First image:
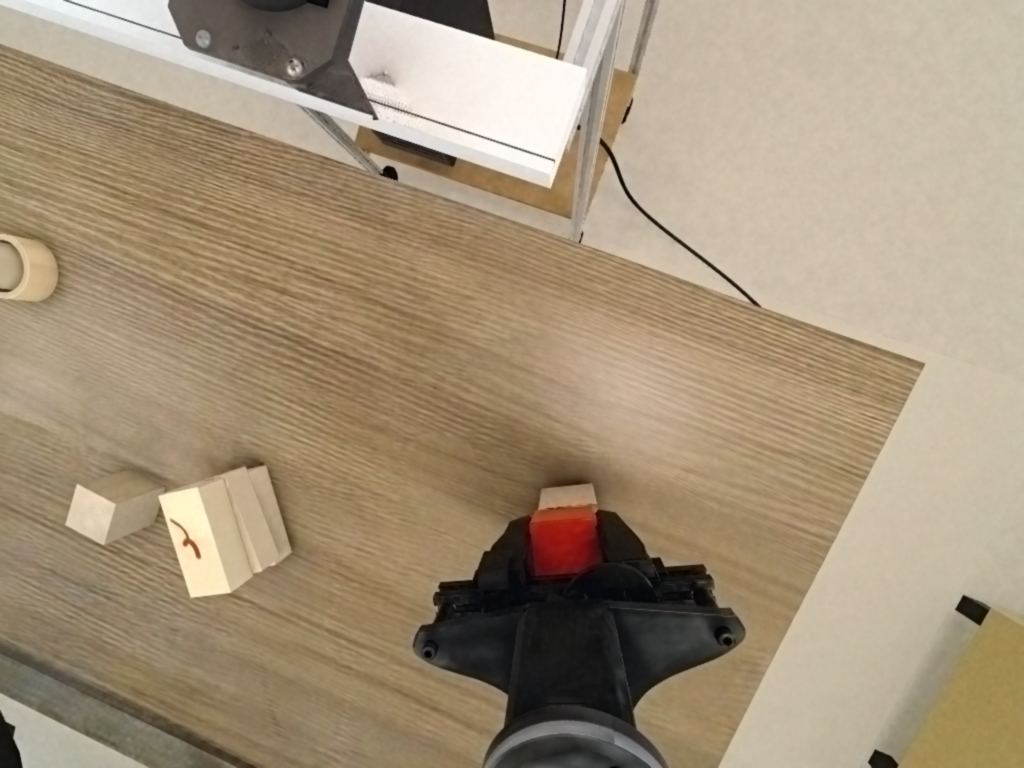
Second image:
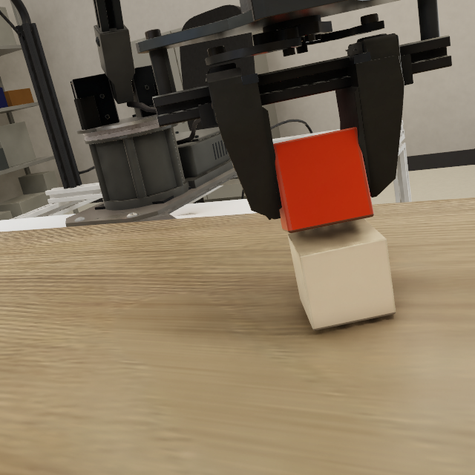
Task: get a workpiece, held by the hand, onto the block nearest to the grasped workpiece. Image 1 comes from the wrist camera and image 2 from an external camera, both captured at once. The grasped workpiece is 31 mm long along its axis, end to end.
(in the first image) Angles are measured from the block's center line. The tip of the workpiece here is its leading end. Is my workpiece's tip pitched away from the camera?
Yes.
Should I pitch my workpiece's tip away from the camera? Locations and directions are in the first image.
No.
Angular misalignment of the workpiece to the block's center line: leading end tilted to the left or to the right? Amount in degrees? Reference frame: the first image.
Right, 0.9°
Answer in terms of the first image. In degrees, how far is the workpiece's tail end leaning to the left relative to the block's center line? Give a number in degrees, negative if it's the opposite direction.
0.9
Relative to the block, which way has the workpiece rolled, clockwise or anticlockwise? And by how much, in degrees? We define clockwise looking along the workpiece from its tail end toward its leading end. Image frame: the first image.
Clockwise, 0.7°
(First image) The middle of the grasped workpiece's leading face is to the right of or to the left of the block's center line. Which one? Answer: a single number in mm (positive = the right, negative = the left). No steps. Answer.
-2.2
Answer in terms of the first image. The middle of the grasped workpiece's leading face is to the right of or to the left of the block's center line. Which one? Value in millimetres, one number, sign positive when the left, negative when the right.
2.2
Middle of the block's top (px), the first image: (570, 532)
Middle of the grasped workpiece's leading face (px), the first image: (566, 537)
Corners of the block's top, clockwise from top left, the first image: (537, 508), (597, 503), (604, 556), (545, 561)
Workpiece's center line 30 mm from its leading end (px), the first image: (566, 554)
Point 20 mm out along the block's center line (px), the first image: (572, 553)
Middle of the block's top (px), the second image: (333, 235)
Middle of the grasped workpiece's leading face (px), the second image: (325, 224)
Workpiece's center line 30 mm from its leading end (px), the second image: (309, 142)
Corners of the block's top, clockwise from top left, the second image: (287, 233), (363, 217), (387, 237), (298, 256)
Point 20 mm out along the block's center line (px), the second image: (325, 182)
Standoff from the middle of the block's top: 4.8 mm
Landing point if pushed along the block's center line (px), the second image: (327, 236)
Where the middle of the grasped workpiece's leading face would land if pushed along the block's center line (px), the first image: (566, 532)
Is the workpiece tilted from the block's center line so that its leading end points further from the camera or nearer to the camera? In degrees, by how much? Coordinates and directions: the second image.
Nearer, 13.7°
